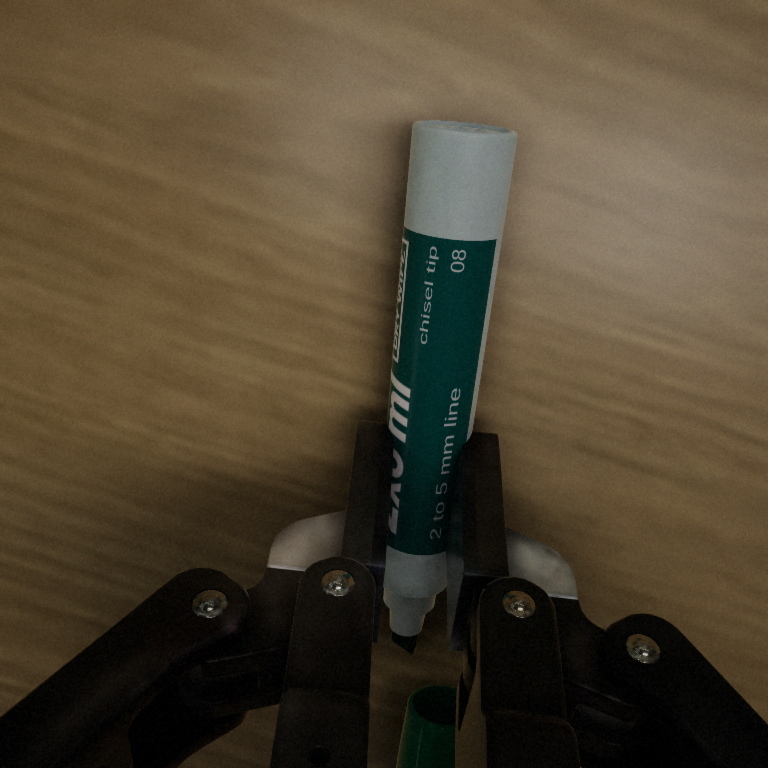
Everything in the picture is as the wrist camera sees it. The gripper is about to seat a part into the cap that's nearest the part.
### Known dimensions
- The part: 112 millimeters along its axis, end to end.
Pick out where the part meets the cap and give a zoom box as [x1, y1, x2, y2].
[280, 508, 540, 768]
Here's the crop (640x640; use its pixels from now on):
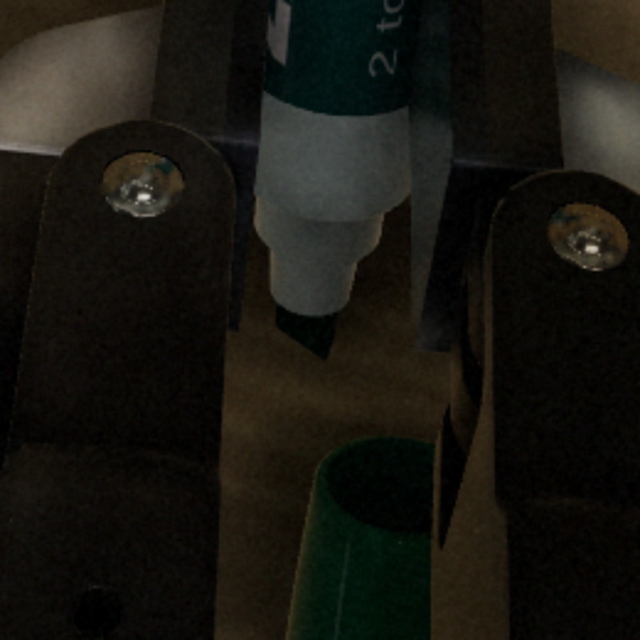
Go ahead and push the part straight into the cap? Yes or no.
No. Tilt the part's rear end 8° further from the camera, pivoting on its leading end. Move the part 9 mm to the right and 5 mm nearer to the camera. Then push it straight in.
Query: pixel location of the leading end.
(314, 345)
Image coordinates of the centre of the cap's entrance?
(401, 484)
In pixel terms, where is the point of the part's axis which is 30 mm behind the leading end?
(348, 64)
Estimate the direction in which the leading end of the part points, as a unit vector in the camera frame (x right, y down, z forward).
[-0.09, 0.92, 0.38]
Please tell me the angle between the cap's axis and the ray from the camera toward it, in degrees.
55°
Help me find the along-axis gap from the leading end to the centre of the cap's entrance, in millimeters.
10 mm
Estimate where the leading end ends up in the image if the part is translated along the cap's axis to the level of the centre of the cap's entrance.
(305, 441)
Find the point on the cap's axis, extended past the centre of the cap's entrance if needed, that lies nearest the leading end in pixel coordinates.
(411, 386)
